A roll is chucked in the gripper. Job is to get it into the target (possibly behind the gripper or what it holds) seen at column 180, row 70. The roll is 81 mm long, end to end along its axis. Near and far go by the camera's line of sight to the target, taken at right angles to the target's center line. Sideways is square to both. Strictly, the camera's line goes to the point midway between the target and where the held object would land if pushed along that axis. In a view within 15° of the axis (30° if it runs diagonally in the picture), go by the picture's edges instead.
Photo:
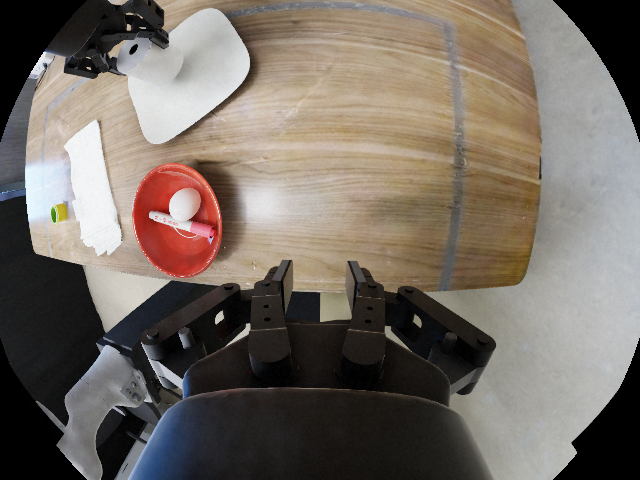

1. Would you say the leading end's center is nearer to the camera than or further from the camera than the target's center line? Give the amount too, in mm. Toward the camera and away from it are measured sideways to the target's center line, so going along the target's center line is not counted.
Can't tell exactly from this view: somewhere between 10.0 mm further and 21.0 mm further. A closer look or another angle would help.
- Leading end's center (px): (165, 66)
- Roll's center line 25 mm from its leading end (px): (156, 61)
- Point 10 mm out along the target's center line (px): (177, 68)
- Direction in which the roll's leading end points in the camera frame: [0.01, -0.29, 0.96]
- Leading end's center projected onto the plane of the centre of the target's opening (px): (171, 70)
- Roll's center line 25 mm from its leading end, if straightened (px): (156, 61)
